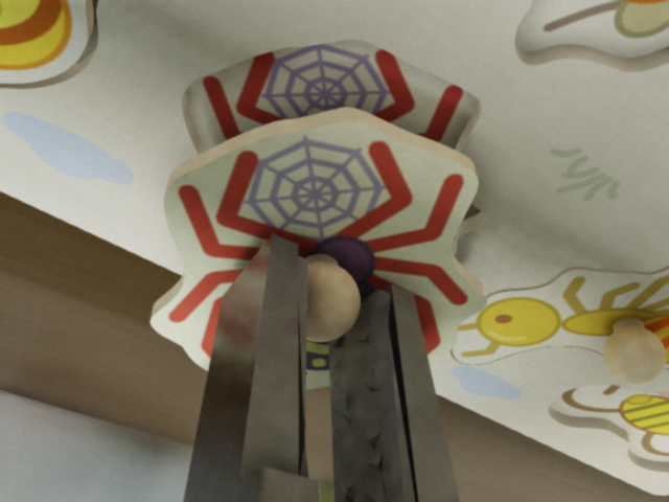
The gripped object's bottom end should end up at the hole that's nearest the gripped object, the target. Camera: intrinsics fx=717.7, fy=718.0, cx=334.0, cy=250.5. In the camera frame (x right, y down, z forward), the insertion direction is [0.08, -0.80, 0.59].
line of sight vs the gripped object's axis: 45.7°
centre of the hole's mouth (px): x=323, y=188
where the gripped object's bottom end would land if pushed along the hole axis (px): x=324, y=197
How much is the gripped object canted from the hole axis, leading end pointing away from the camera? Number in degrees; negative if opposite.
9.8
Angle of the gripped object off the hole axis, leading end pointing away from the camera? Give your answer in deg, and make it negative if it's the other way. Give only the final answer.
9.8
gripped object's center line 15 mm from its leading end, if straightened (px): x=306, y=347
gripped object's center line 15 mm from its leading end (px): x=317, y=339
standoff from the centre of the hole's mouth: 17 mm
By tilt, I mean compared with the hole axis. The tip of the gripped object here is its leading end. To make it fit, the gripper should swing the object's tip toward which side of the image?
Right
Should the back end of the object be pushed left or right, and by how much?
Left, 5.7°
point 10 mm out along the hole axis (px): x=318, y=231
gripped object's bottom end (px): x=315, y=270
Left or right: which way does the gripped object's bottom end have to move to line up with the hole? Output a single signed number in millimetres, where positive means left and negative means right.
0
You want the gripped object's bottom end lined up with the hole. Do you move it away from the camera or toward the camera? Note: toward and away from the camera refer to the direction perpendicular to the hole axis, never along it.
toward
